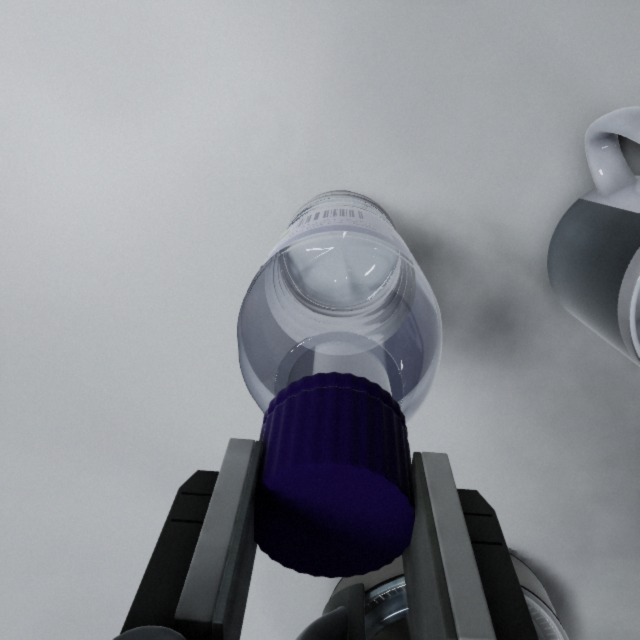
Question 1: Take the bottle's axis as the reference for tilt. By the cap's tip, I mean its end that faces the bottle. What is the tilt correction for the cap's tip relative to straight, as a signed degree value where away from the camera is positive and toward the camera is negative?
+13°
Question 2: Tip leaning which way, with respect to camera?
Toward the camera.
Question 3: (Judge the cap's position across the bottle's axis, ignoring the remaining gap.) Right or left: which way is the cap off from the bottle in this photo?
It's off to the left.
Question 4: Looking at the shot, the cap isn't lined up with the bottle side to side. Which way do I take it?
Right
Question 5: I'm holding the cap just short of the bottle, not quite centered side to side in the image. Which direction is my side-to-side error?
Leftward.
